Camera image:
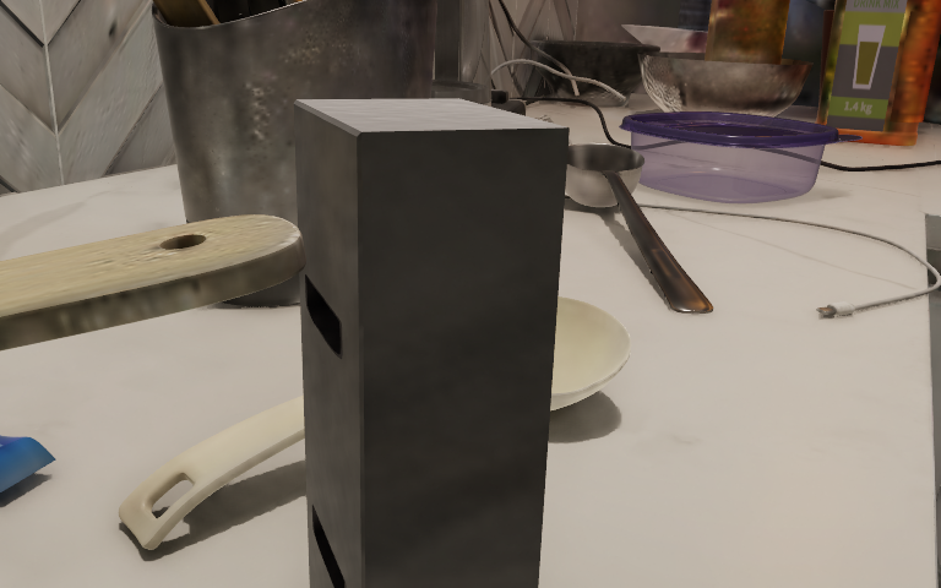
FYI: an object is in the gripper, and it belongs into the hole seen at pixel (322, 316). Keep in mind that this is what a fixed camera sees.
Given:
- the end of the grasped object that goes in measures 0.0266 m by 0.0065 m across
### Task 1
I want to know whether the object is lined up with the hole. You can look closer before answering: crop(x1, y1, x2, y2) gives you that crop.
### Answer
crop(30, 10, 490, 470)
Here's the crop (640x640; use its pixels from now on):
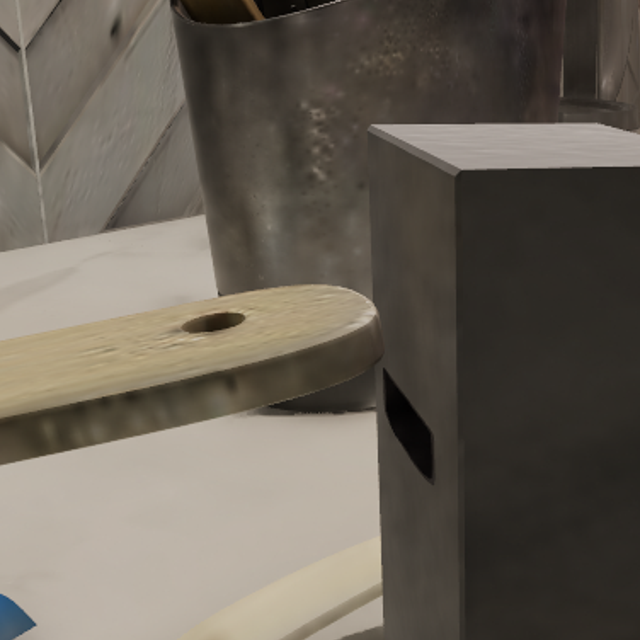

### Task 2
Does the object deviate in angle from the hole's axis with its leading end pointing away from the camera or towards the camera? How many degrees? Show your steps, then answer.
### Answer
If it were straight, the object would be seen about 79° from end-on
It's seen about 78° from end-on
Its rear end leans 79 - 78 = 1° towards the camera, so its leading end points away from the camera
Final answer: away, 1 degree

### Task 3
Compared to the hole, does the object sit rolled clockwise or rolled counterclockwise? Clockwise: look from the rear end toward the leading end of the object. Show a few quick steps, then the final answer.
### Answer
Across its leading end, its midline runs from [371, 297] to [379, 342]
Matched to the hole, that would run from [370, 296] to [379, 342]
So it's rolled about 2° clockwise
Final answer: clockwise

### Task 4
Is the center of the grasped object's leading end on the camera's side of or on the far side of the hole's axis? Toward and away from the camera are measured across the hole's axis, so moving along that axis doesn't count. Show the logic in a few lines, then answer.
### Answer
Leading end at [375, 320], hole at [407, 426]
Gap along the axis ≈ 6.0 mm
Pushed straight in, it lands at [424, 316]
Its miss has a component of 26.9 px towards the camera
Scale that way ≈ 1.66 px/mm
Offset = 26.9 / 1.66 = 16.2 mm
Final answer: camera's side
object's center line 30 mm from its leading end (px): [114, 379]
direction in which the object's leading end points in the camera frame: [0.89, -0.25, 0.37]
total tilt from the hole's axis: 9 degrees
